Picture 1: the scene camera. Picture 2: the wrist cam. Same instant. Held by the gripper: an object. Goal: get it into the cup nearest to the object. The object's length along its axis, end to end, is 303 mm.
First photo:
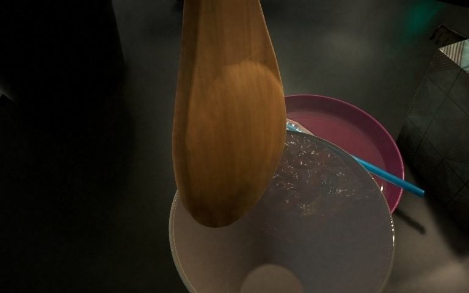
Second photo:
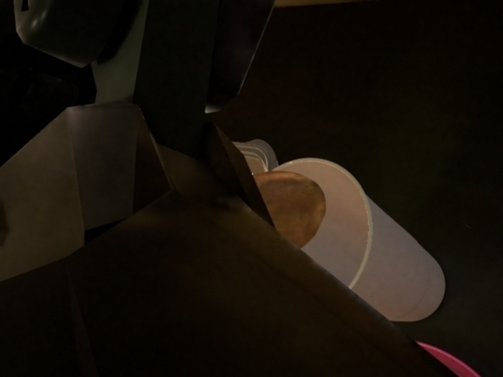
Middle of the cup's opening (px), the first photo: [277, 214]
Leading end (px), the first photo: [237, 214]
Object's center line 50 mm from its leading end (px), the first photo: [225, 124]
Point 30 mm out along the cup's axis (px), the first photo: [279, 179]
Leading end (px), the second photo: [317, 222]
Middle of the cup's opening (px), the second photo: [295, 234]
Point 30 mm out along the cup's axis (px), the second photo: [265, 222]
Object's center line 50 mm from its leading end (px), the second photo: [272, 215]
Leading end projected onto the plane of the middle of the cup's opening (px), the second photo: [319, 223]
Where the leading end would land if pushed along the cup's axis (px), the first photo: [238, 216]

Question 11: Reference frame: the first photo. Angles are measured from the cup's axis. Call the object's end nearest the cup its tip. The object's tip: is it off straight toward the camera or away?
Toward, by 12°.

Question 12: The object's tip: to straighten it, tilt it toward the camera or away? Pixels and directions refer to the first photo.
Away, by 12°.

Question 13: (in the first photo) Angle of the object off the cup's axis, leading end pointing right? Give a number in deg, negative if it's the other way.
1
